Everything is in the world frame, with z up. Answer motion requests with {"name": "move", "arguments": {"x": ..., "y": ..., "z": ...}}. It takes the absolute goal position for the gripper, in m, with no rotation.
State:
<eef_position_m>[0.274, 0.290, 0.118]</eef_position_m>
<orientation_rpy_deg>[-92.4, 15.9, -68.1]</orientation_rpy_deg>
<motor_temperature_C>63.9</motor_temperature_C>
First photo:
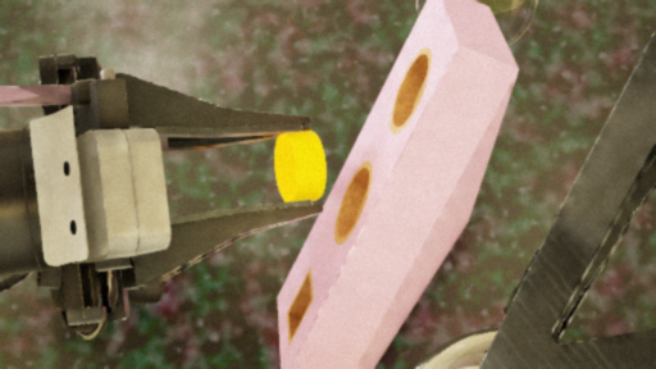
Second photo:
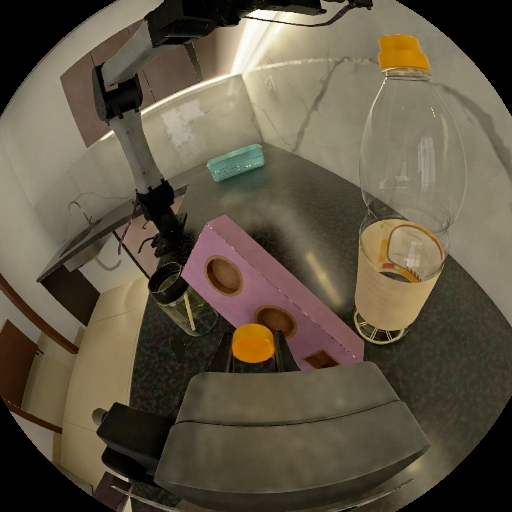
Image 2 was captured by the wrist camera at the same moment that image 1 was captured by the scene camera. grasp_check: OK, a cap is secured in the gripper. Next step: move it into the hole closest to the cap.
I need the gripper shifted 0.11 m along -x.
{"name": "move", "arguments": {"x": 0.164, "y": 0.290, "z": 0.118}}
